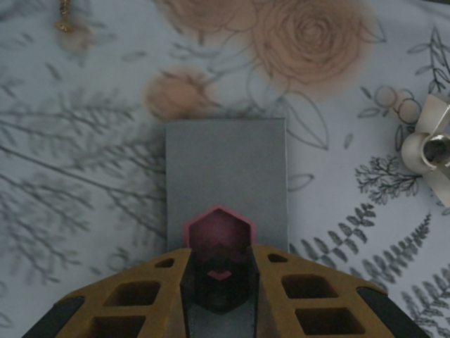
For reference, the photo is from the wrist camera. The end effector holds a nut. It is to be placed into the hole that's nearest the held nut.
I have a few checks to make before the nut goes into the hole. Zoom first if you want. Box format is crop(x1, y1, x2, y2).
crop(140, 158, 320, 338)
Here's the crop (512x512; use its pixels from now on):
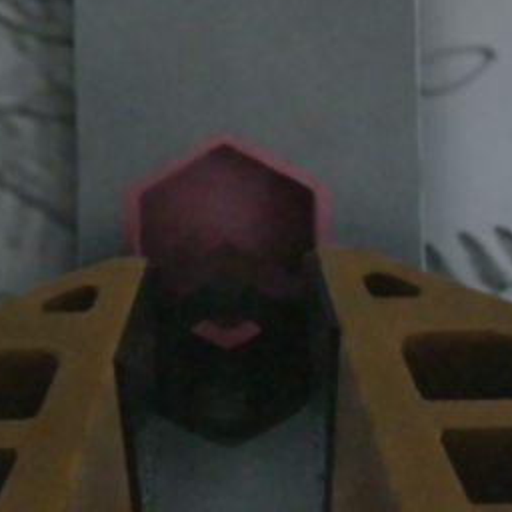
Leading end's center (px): (228, 320)
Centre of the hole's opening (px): (226, 246)
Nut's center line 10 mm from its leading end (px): (227, 362)
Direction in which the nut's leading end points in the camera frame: [-0.01, -0.11, 0.99]

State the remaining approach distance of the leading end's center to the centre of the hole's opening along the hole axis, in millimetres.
Hard to tell from nearly end-on: about 0 to 5 mm. A side view would settle it.
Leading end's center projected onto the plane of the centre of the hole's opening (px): (228, 316)
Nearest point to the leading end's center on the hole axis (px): (226, 248)

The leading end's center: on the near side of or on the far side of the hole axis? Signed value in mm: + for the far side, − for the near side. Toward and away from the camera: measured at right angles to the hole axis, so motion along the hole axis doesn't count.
8

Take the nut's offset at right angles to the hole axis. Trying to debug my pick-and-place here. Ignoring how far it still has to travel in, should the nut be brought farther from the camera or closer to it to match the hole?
Closer

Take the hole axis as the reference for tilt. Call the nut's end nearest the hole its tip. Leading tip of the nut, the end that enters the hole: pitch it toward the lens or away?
Away

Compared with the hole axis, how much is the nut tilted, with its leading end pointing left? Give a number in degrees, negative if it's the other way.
1
